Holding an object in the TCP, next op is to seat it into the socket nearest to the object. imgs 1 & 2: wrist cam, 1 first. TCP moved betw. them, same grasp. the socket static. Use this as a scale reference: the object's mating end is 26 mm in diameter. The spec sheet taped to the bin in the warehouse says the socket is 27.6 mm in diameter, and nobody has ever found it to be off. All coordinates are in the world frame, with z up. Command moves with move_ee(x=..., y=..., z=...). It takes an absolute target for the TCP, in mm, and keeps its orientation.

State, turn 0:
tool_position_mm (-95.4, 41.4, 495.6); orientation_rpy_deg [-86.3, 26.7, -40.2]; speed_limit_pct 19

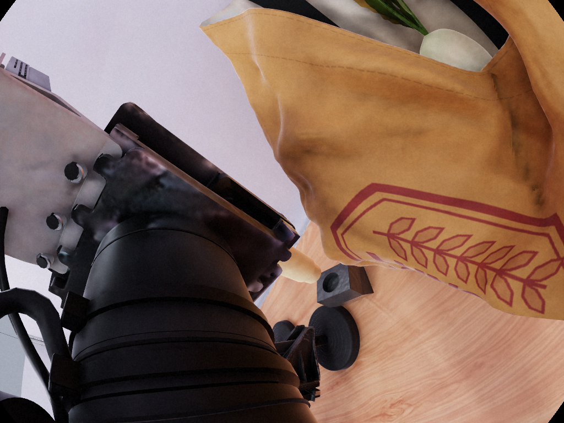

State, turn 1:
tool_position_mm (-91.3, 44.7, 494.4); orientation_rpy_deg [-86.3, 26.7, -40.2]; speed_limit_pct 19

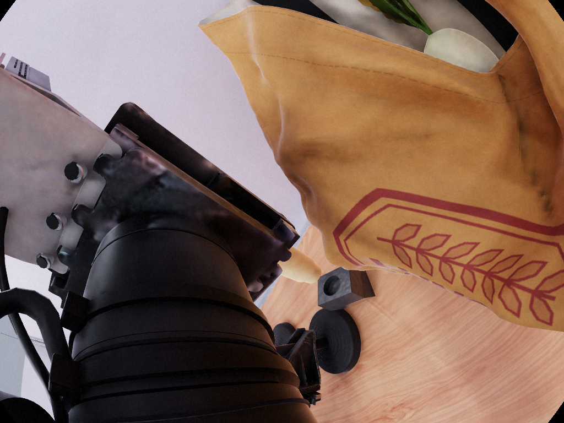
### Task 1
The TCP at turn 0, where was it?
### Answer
(-95.4, 41.4, 495.6)

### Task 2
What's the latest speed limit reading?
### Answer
19%
